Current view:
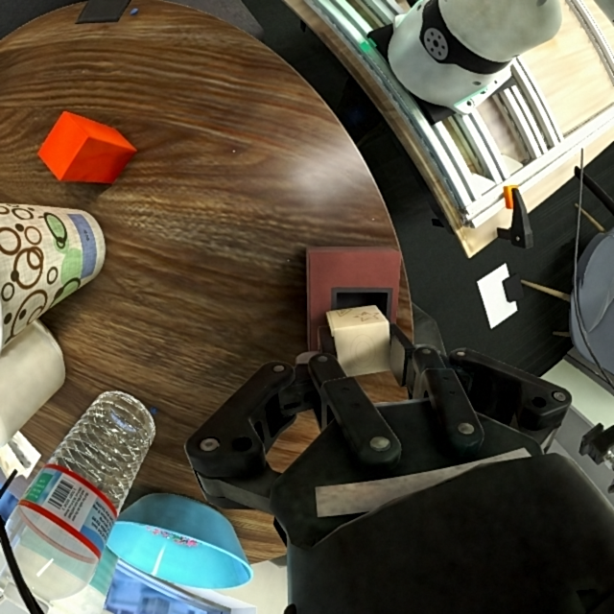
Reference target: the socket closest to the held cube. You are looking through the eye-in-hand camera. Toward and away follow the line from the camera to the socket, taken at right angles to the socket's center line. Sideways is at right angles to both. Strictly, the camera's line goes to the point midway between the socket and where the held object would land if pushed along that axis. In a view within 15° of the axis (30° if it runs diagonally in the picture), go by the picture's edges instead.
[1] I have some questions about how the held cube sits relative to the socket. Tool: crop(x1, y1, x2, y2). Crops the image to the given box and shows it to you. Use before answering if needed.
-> crop(300, 260, 420, 380)
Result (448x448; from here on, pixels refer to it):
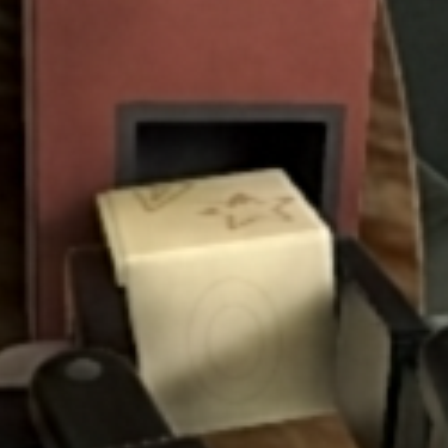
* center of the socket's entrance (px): (229, 212)
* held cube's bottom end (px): (199, 261)
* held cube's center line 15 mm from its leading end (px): (216, 301)
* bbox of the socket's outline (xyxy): [131, 117, 327, 304]
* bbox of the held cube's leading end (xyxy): [95, 160, 295, 356]
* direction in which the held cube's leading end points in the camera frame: [-0.03, -0.33, 0.94]
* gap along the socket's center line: 0.002 m
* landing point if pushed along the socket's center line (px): (197, 257)
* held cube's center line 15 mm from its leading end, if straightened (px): (219, 300)
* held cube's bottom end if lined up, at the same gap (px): (231, 216)
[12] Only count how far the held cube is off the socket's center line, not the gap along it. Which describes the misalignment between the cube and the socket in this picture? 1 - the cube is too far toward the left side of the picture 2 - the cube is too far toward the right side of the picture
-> 1
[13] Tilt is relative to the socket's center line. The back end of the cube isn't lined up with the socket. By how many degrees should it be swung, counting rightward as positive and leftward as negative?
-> +1.8°
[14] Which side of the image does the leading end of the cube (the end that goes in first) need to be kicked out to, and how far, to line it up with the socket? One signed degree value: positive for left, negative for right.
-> 1.8°
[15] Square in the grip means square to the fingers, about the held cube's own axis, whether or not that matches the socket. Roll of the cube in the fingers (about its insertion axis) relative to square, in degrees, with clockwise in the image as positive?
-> -6.7°
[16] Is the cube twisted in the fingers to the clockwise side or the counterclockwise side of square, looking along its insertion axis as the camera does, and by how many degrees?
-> the counterclockwise side, 6.7 degrees
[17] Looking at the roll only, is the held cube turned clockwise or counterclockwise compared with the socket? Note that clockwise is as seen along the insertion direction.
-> counterclockwise
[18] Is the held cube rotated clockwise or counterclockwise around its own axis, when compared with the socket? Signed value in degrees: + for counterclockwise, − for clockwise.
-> 8.3
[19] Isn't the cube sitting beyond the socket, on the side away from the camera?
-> Yes
